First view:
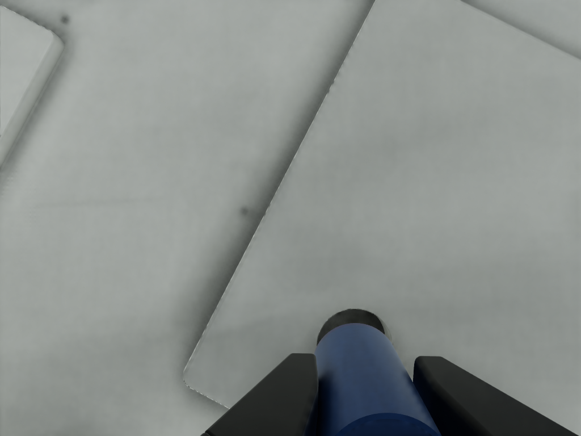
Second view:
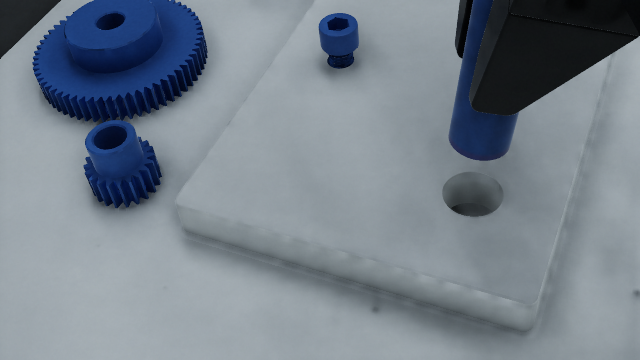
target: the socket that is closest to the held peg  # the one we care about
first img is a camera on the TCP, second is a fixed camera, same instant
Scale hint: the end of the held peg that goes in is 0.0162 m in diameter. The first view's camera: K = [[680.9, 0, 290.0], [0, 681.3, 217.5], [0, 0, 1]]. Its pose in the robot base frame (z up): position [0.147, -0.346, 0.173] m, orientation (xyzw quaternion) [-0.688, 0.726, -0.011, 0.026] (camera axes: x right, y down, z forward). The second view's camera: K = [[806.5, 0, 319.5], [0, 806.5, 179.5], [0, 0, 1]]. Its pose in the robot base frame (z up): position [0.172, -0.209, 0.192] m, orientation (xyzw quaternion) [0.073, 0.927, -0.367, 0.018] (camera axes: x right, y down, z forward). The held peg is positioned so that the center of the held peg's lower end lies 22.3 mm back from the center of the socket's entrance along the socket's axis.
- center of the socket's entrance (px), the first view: (354, 347)
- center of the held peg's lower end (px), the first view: (354, 364)
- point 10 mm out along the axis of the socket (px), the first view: (358, 353)
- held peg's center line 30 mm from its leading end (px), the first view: (373, 420)
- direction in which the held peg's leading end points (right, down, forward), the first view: [0.01, -0.06, 1.00]
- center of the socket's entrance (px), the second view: (472, 193)
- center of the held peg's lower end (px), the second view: (479, 140)
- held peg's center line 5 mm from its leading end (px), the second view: (482, 126)
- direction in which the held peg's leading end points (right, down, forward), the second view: [-0.02, 0.70, 0.72]
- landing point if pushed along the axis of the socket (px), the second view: (474, 197)
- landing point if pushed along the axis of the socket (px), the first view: (347, 347)

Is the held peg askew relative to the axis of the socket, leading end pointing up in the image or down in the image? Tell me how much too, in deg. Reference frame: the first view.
up, 6.3°

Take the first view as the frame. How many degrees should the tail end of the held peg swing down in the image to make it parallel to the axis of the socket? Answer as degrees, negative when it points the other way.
-6.3

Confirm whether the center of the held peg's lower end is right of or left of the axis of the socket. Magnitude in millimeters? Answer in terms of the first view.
left, 1.6 mm

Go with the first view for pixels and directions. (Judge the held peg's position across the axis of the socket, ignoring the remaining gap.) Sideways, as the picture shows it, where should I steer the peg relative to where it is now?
Further right

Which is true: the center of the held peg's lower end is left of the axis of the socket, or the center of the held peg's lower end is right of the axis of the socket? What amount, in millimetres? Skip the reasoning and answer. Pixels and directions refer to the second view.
right, 0.6 mm
